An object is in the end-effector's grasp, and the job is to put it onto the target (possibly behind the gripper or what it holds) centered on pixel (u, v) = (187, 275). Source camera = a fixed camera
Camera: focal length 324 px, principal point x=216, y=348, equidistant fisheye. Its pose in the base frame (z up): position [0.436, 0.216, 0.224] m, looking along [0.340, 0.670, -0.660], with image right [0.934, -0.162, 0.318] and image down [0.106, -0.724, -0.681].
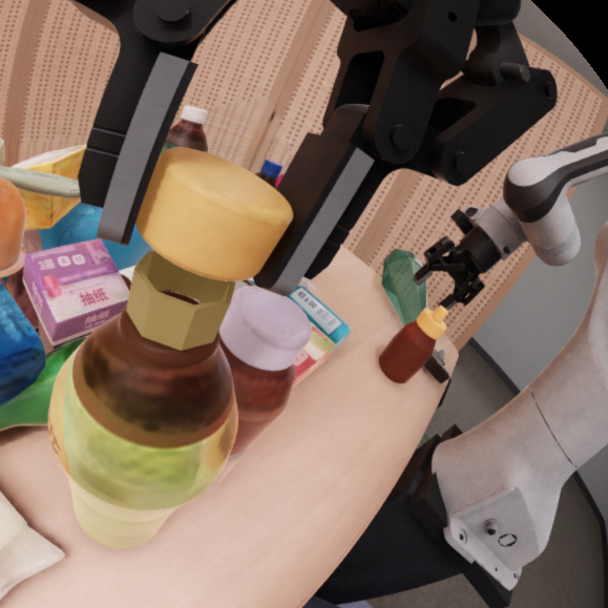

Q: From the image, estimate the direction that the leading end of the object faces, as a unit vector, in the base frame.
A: [-0.10, 0.07, -0.99]

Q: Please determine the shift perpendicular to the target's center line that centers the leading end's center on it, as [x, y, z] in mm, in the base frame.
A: [-0.1, -0.4, 0.0]

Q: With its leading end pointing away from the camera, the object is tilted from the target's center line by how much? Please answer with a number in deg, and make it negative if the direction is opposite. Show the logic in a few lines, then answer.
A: Leading end at x=199, y=238
10 mm back along its center line: x=218, y=201
If it were straight, that would be at x=213, y=199
The difference has a component of 0.6 px towards the camera
At about 1.34 px/mm, that's 0.6 / 1.34 = 0.4 mm
Its top leans asin(0.4 / 10) = 2° that way, so its leading end points away from the camera
=> 2

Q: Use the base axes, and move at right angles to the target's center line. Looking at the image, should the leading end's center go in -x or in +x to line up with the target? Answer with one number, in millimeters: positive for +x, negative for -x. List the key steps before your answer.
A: Move right ≈ 0.0 mm, along [0.97, -0.26, 0.00]
Move away from the camera ≈ -0.4 mm, along [0.26, 0.97, 0.00]
x: 0.0 × 0.97 + -0.4 × 0.26 = -0.1 mm
=> -0.1

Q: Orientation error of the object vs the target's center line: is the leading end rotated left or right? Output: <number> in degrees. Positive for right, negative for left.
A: -7

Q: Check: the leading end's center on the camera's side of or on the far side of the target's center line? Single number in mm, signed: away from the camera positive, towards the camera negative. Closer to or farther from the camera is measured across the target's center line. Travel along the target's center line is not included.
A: 0.4
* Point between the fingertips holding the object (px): x=205, y=226
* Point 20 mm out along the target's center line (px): x=213, y=200

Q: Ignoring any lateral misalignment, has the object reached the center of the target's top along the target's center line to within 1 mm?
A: No
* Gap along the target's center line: 10.0 mm
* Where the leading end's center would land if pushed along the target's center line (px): x=187, y=274
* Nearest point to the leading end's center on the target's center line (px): x=199, y=239
